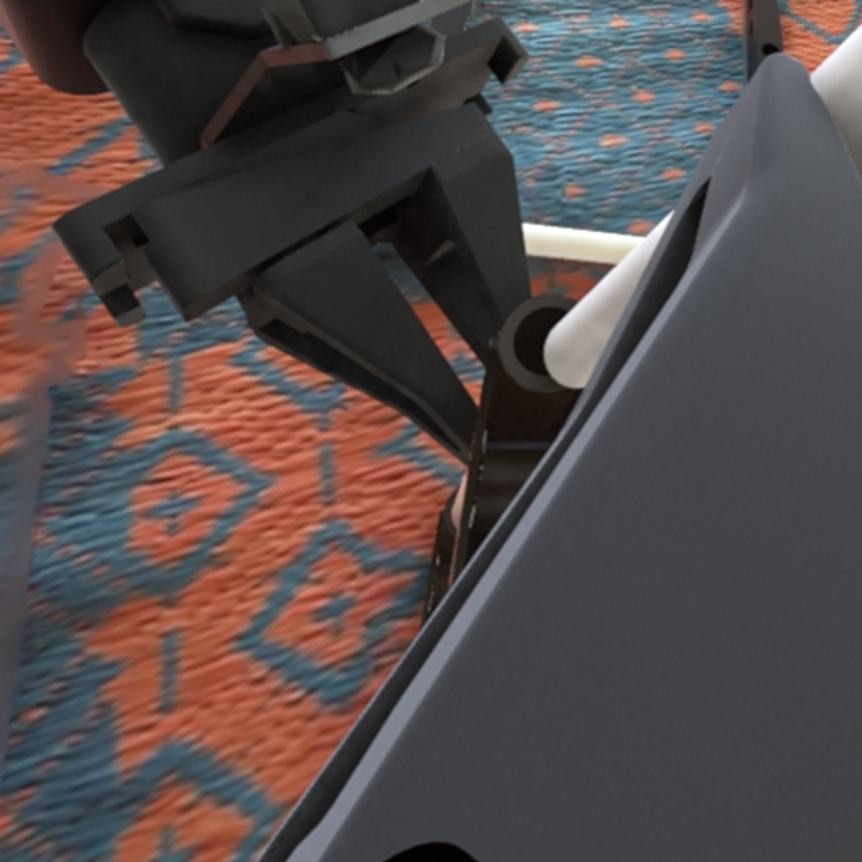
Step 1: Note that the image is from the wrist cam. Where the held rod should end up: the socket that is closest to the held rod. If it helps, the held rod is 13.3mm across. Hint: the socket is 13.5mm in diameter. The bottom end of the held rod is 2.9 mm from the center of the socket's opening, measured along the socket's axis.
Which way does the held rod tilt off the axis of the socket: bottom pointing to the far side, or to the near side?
far side
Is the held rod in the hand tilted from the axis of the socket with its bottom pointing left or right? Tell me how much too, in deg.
left, 6.9°
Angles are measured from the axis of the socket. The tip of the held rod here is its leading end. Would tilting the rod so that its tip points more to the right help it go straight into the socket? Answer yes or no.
yes
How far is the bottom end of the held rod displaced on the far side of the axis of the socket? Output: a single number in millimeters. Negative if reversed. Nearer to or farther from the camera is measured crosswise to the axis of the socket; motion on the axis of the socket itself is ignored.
-0.6
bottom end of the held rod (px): x=579, y=351
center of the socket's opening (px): x=549, y=340
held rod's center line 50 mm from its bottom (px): x=664, y=283
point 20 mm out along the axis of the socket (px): x=566, y=302
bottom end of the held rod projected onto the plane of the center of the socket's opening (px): x=576, y=356
